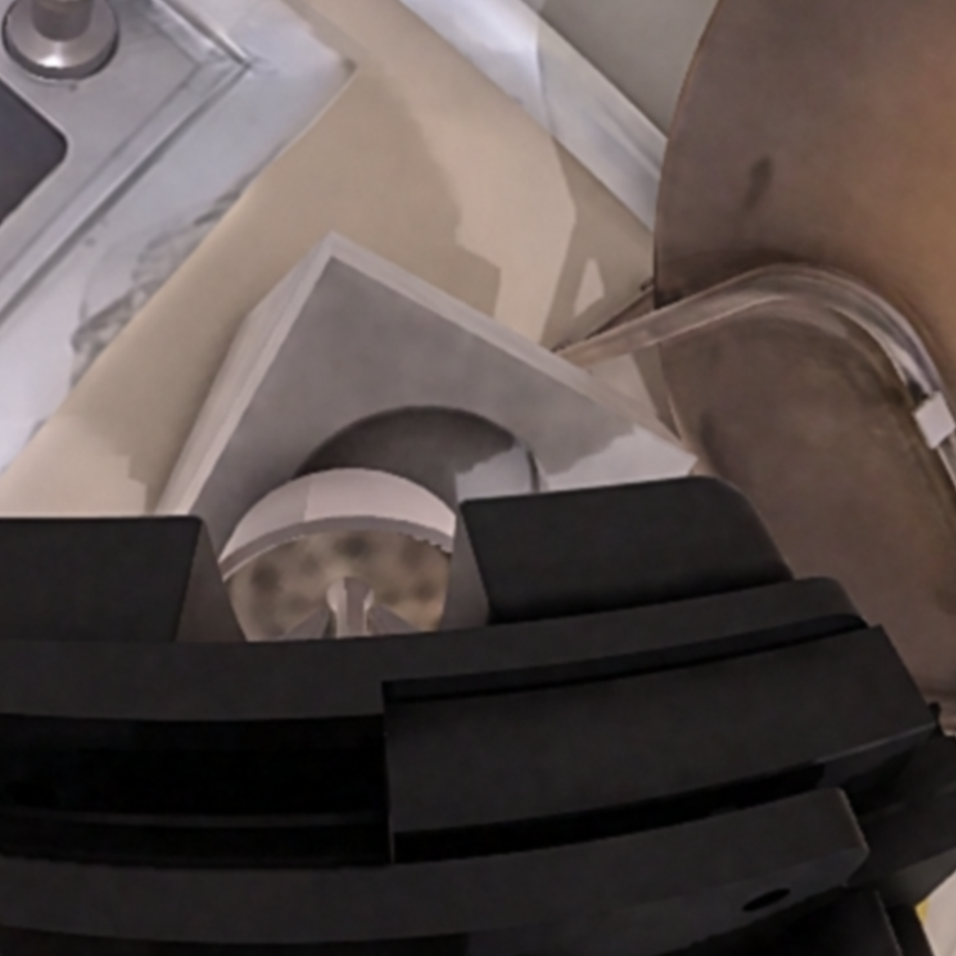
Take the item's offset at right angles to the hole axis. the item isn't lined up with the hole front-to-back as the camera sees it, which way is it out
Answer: back, away from the camera

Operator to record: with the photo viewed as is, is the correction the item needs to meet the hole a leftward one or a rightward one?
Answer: Rightward

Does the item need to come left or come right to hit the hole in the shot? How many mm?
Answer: Right, 16.0 mm

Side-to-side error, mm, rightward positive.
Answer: -16.0 mm

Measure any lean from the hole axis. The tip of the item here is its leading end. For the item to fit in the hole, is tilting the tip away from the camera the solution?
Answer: No

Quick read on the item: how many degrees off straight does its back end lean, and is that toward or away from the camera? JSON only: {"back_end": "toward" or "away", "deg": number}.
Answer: {"back_end": "toward", "deg": 2.1}

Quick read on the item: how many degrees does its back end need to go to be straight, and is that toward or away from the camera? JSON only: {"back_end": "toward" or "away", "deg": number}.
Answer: {"back_end": "away", "deg": 2.1}
